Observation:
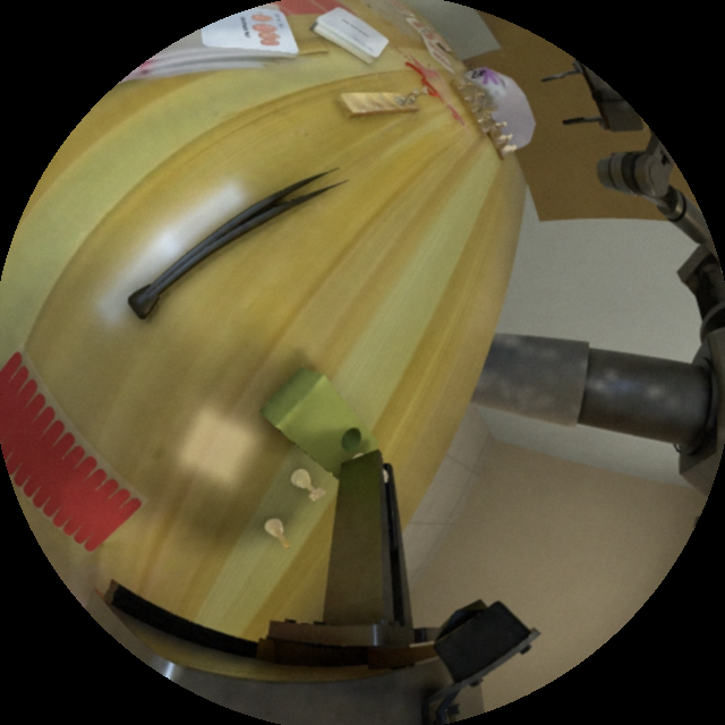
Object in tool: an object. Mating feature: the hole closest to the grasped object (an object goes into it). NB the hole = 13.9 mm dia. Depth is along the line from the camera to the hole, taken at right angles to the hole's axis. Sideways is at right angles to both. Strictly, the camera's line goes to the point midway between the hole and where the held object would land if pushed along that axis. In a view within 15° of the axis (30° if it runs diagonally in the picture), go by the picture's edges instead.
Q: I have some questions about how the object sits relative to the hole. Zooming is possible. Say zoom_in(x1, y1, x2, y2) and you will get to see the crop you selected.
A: zoom_in(290, 390, 410, 510)
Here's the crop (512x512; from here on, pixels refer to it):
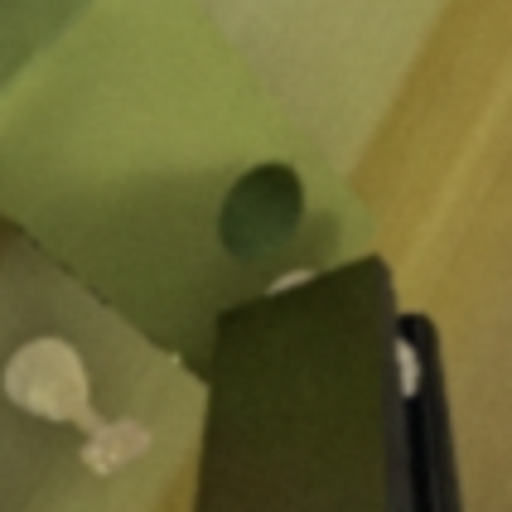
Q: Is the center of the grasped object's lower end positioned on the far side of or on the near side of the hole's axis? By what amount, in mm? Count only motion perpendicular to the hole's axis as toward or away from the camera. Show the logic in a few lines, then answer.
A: Leading end at [294, 312], hole at [262, 212]
Gap along the axis ≈ 3.4 mm
Pushed straight in, it lands at [279, 302]
Its miss has a component of 61.7 px to the far side
Scale that way ≈ 5.17 px/mm
Offset = 61.7 / 5.17 = 11.9 mm
Answer: Far side, 11.9 mm
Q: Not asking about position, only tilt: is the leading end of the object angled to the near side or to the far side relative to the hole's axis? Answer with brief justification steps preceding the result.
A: If it were straight, the object would be seen about 49° from end-on
It's seen about 41° from end-on
Its back end leans 49 - 41 = 8° to the near side, so its leading end points to the far side
Answer: Far side
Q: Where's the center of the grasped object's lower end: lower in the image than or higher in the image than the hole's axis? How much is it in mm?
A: Lower, 9.3 mm
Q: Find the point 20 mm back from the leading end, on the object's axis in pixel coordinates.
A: [386, 368]
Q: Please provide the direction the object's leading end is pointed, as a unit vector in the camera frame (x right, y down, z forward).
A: [-0.56, -0.04, 0.83]
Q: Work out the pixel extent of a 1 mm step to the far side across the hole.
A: 5.5
